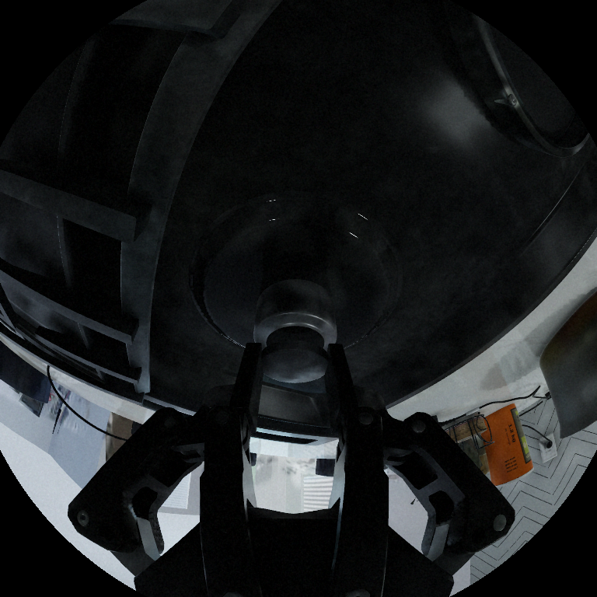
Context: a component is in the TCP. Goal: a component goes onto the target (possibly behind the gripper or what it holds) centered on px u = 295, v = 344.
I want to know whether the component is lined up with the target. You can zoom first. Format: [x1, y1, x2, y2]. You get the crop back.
[240, 290, 340, 390]
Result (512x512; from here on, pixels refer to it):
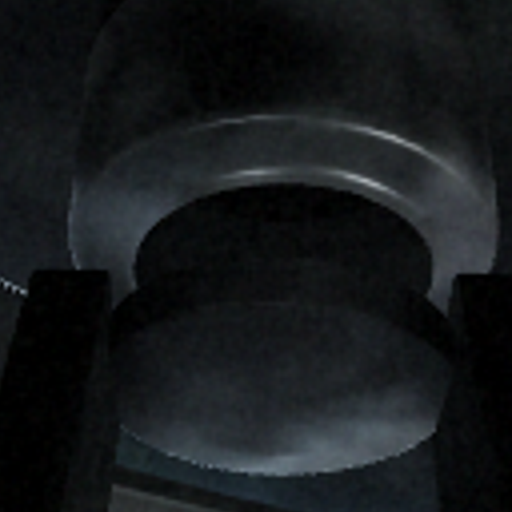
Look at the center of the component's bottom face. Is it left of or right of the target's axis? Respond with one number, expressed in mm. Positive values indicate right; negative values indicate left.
-0.3
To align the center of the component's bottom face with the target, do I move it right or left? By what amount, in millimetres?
0.3 mm right
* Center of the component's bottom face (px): (278, 352)
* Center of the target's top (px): (282, 278)
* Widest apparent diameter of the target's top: 318 px
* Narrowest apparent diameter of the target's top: 180 px
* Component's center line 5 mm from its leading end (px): (277, 396)
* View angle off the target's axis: 55 degrees
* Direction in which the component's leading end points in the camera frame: [0.01, -0.70, 0.72]
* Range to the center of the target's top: 12.2 cm
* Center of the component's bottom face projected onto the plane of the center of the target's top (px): (279, 277)
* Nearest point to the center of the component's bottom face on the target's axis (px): (281, 353)
